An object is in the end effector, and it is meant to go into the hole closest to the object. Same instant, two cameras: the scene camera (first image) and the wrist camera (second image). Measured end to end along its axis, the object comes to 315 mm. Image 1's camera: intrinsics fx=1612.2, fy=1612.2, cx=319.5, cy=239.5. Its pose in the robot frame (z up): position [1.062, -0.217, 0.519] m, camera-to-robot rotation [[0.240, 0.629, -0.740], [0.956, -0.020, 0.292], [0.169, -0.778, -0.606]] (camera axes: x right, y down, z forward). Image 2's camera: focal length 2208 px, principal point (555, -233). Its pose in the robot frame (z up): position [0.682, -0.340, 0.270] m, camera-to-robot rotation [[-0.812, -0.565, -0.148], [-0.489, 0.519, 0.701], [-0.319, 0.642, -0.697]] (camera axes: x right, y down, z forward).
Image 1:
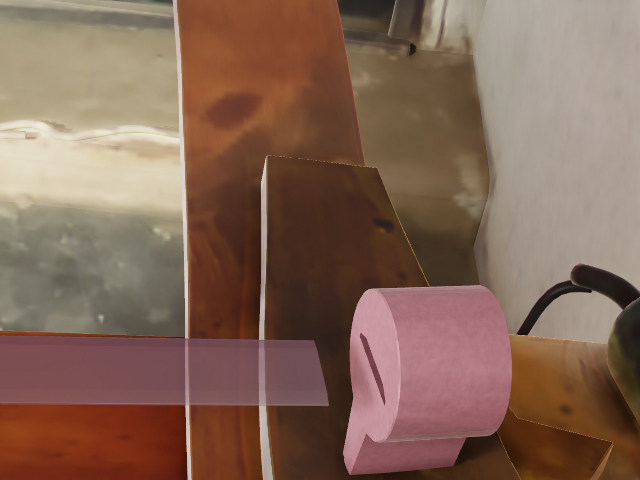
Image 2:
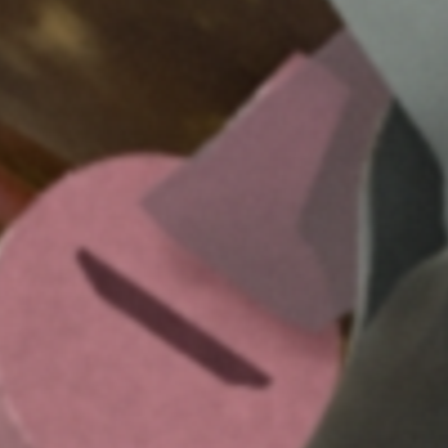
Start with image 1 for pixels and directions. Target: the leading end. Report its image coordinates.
(321, 371)

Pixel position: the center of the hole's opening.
(373, 365)

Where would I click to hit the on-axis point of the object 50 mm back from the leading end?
(194, 370)

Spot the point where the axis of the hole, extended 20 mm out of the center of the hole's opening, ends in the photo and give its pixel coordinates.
(324, 367)

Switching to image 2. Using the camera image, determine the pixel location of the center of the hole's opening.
(170, 326)

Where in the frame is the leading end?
(225, 270)

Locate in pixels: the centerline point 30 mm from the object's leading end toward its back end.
(314, 206)

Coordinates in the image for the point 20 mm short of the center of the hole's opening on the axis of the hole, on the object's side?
(217, 282)

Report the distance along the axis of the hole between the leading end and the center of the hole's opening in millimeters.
21.0 mm

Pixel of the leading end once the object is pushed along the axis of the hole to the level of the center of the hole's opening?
(175, 316)

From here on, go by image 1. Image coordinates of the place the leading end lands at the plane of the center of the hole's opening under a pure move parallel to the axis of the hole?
(372, 369)

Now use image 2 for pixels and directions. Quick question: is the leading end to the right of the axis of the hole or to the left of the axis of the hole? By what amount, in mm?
Right, 0.6 mm

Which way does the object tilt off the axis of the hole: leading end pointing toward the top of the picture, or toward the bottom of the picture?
Up

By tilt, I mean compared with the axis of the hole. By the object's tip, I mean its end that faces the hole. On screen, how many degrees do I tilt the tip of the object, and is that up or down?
2°, down

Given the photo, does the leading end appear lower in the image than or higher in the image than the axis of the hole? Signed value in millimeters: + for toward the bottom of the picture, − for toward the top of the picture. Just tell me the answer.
-1.8
